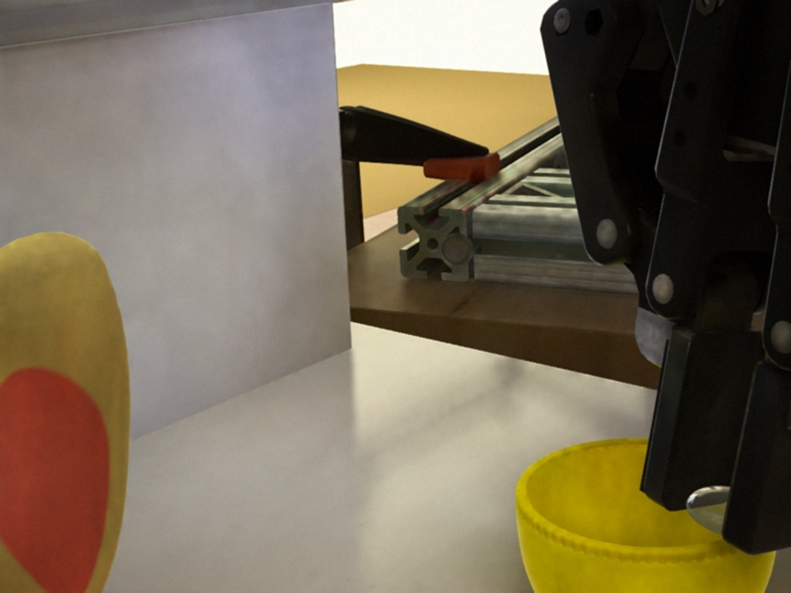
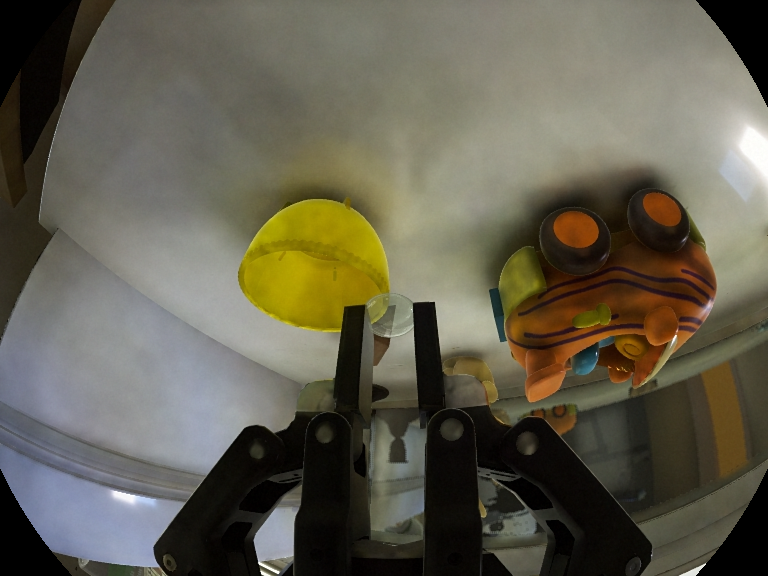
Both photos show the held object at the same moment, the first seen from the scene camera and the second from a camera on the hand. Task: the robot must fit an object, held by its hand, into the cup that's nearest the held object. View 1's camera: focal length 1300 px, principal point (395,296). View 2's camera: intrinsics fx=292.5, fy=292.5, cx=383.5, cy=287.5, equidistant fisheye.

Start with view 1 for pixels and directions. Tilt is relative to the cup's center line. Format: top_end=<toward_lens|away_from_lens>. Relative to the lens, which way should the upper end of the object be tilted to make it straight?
top_end=toward_lens
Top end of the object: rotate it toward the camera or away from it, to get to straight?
Toward
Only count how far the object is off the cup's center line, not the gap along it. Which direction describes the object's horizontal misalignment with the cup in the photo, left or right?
Right
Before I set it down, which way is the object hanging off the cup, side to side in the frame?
Right
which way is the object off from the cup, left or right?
right
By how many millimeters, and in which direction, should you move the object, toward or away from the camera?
23 mm away from the camera
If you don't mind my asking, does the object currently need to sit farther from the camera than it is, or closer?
farther
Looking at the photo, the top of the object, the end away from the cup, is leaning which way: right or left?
right
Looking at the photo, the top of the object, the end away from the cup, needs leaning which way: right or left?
left
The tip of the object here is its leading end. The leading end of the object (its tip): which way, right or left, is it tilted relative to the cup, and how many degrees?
Left, 13°
